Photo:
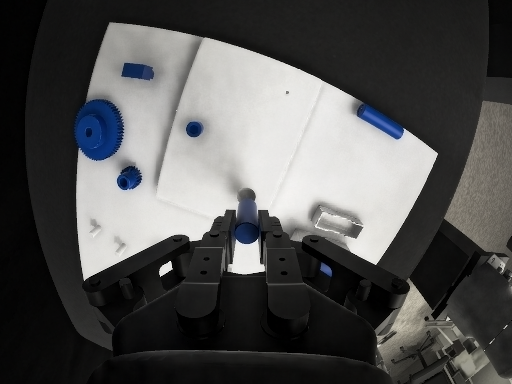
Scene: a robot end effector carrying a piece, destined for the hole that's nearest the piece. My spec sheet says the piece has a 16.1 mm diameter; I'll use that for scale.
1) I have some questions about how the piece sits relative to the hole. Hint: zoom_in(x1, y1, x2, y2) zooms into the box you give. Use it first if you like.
zoom_in(200, 170, 300, 270)
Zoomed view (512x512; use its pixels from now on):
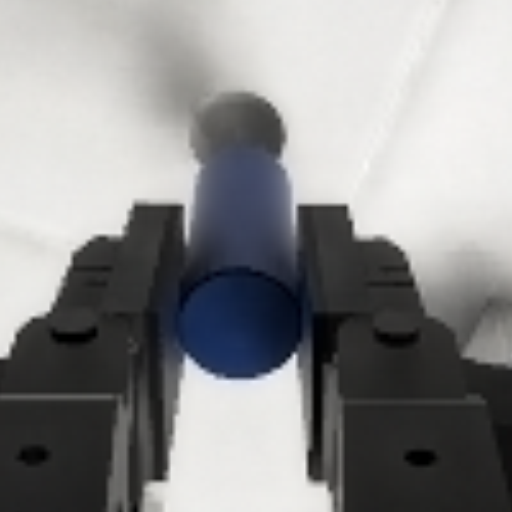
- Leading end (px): [243, 190]
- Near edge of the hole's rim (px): [238, 90]
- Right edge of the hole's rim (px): [284, 139]
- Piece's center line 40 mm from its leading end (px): [240, 296]
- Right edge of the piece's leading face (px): [291, 193]
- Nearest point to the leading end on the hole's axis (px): [234, 165]
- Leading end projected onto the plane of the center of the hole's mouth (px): [244, 159]
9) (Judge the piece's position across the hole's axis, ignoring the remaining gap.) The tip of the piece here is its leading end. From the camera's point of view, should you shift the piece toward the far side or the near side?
The near side
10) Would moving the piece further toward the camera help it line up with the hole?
Yes
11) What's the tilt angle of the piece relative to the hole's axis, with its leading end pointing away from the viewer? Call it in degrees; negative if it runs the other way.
5
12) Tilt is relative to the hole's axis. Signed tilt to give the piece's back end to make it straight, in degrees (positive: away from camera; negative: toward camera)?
+5°
